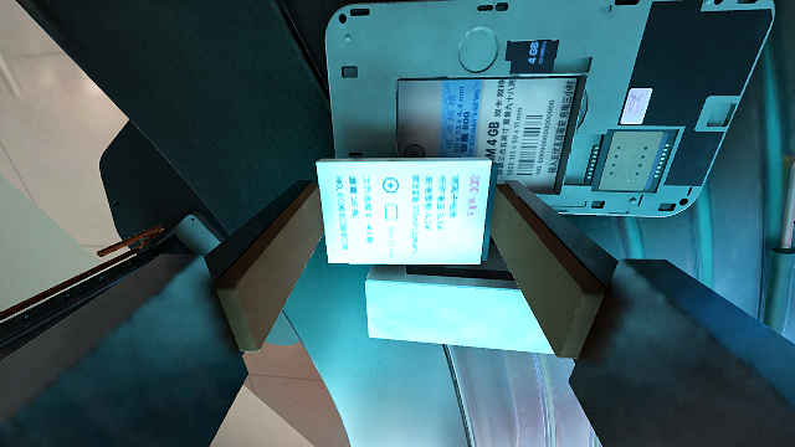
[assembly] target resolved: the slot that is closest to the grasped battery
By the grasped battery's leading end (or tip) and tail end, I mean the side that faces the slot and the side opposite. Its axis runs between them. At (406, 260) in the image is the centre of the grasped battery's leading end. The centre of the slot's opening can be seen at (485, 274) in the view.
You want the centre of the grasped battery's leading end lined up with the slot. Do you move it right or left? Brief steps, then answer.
Leading end at (406, 260), slot at (485, 274)
Gap along the axis ≈ 3.9 mm
Pushed straight in, it lands at (406, 270)
Its miss has a component of 78.8 px left
Scale that way ≈ 3.08 px/mm
Offset = 78.8 / 3.08 = 25.6 mm
Final answer: Right

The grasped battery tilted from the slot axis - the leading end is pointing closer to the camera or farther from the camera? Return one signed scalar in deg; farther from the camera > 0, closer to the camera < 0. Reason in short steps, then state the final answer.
If it were straight, the grasped battery would be seen about 59° from end-on
It's seen about 60° from end-on
Its tail end leans 60 - 59 = 1° farther from the camera, so its leading end points closer to the camera
Final answer: -1

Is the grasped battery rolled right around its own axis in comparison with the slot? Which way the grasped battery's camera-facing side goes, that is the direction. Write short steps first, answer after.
Across its leading end, its midline runs from (330, 260) to (484, 261)
Matched to the slot, that would run from (332, 256) to (485, 265)
So it's rolled about 5° right
Final answer: Yes

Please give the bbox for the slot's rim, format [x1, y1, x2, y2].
[404, 265, 574, 284]

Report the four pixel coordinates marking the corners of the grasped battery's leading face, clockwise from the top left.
(331, 257), (482, 258), (485, 265), (328, 263)

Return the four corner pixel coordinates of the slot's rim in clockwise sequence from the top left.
(406, 265), (566, 274), (574, 284), (404, 274)

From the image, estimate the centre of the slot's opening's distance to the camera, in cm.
9.7 cm

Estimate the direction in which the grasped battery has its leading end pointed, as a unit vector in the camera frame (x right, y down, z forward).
[0.02, 0.92, 0.38]

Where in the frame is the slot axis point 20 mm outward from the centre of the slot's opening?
(492, 217)
